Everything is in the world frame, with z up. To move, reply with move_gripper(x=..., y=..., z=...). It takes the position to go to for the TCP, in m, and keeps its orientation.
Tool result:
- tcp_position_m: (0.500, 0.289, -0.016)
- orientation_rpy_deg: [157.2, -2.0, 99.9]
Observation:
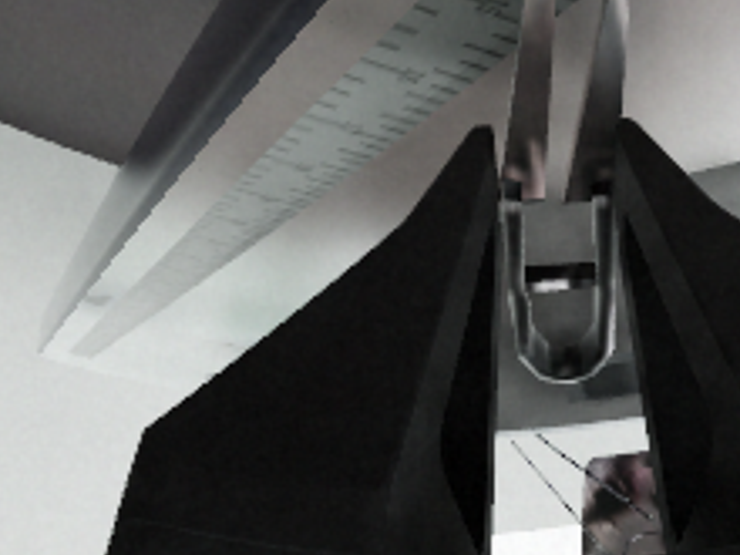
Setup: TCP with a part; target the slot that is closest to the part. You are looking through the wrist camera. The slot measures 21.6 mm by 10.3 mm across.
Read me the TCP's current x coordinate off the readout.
0.500
